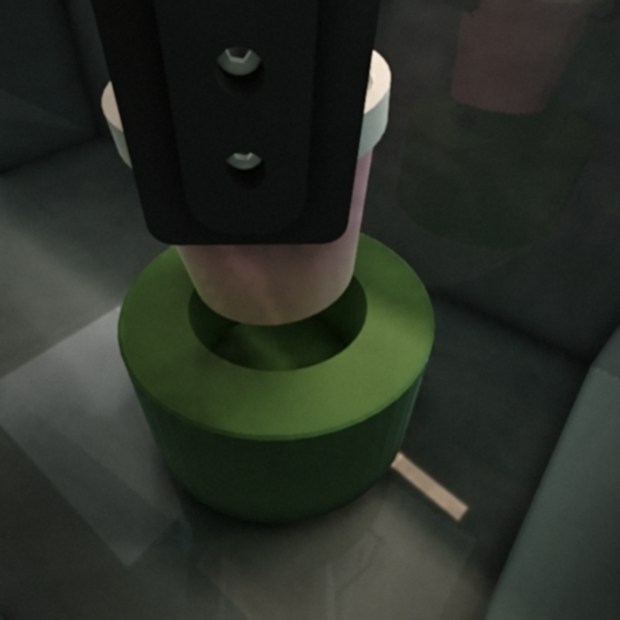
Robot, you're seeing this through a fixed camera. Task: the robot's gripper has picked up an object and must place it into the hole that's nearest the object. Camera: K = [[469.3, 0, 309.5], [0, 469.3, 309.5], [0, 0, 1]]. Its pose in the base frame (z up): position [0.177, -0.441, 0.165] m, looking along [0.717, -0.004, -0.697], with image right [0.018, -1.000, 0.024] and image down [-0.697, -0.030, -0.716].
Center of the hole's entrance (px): (278, 301)
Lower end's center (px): (273, 264)
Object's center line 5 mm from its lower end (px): (271, 250)
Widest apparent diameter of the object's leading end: 161 px
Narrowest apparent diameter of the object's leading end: 108 px
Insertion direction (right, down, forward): [-0.02, 0.72, 0.70]
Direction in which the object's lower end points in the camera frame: [0.05, 0.67, 0.74]
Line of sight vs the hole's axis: 46.9 degrees
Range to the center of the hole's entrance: 13.4 cm
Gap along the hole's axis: 9.5 mm
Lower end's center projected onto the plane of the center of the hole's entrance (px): (274, 290)

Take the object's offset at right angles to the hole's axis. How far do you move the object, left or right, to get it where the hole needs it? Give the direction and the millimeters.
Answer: 1.0 mm right

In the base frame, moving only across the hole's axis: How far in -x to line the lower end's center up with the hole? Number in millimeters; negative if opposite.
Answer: 4.6

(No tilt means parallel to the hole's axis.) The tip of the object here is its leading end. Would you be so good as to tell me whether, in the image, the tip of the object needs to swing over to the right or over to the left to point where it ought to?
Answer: It needs to swing 4.4° over to the left.

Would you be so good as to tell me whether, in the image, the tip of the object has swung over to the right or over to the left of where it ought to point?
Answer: It has swung 4.4° over to the right.

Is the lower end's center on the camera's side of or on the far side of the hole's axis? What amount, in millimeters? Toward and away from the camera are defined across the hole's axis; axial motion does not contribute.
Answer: 4.7 mm to the far side

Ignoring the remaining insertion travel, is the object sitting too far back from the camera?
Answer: Yes.

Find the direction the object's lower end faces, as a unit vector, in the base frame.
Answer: [0.07, -0.07, -1.00]

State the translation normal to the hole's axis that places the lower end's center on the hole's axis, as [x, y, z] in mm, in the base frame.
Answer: [-4.6, -1.5, 0.0]

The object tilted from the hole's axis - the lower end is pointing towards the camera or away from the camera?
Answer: Away

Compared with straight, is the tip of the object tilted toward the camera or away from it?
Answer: The tip is tilted 3.6° away from the camera.

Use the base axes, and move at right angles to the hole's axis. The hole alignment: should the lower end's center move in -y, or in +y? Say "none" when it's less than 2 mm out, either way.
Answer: none
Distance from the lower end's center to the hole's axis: 4.8 mm
